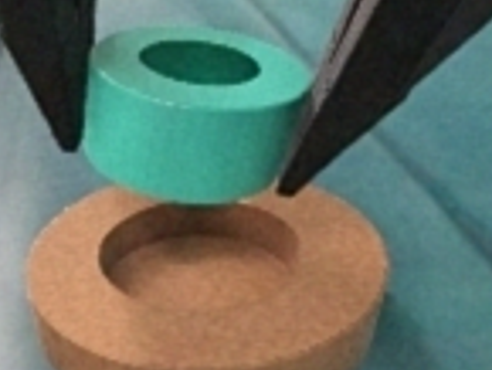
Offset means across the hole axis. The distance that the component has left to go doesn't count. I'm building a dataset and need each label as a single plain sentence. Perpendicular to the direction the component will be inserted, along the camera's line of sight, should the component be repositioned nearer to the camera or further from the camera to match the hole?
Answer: It should be repositioned nearer to the camera.

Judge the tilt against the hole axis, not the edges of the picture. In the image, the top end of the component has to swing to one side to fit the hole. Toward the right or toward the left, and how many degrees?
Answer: Toward the left, 11°

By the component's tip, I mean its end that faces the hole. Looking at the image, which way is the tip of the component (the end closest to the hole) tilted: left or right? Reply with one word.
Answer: left

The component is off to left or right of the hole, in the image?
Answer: Left

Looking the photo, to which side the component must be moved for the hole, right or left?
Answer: Right

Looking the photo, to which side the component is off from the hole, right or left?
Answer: Left
